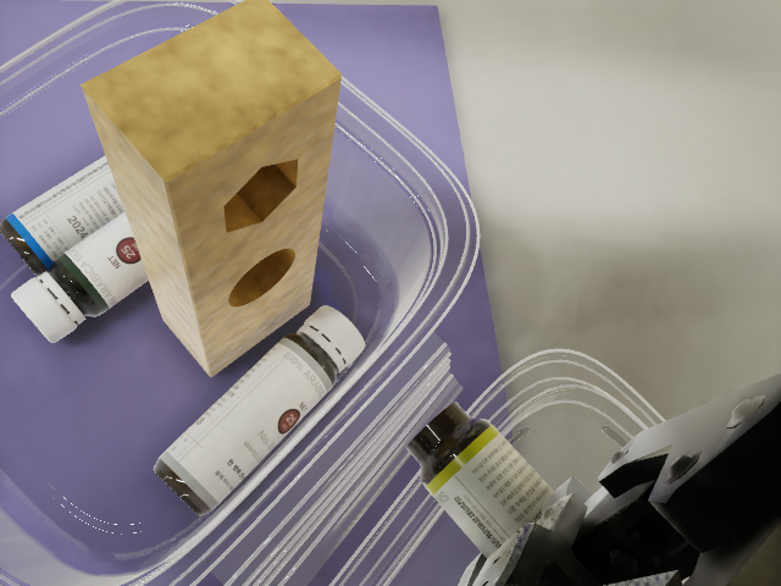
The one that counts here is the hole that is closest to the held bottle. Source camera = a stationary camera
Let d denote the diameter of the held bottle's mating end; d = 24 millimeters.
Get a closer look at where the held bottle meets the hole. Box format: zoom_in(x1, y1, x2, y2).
zoom_in(150, 120, 610, 580)
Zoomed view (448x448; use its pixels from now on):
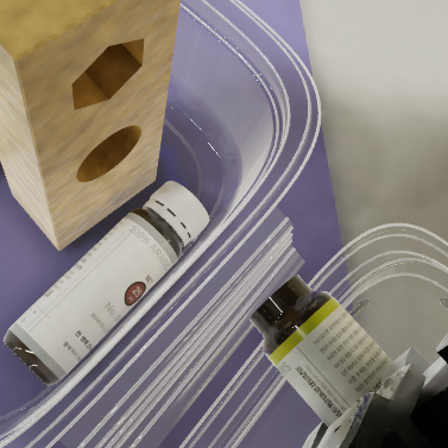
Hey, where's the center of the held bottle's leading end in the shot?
(273, 296)
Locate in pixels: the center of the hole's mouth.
(109, 154)
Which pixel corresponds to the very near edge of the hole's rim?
(99, 143)
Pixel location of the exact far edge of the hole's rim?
(119, 163)
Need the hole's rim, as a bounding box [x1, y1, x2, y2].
[76, 125, 141, 182]
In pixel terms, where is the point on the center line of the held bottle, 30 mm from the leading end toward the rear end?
(350, 382)
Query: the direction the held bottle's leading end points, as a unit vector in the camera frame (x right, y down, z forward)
[-0.66, -0.71, 0.25]
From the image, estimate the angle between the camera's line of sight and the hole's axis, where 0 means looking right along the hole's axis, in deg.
70 degrees
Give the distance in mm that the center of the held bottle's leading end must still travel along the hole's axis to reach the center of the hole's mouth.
65.7 mm
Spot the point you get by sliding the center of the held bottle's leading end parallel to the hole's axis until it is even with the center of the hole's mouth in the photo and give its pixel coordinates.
(122, 128)
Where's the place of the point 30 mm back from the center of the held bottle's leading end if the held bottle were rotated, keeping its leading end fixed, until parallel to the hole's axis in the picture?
(349, 382)
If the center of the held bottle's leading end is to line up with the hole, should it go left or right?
Left
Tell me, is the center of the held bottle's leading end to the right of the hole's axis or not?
Yes
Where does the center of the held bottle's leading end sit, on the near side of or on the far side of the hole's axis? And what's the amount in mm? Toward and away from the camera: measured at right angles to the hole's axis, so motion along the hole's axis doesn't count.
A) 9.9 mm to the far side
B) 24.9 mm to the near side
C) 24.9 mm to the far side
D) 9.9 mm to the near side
D
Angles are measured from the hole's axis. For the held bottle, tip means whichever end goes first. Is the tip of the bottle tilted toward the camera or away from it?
away
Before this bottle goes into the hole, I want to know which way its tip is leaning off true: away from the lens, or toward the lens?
Away from the lens
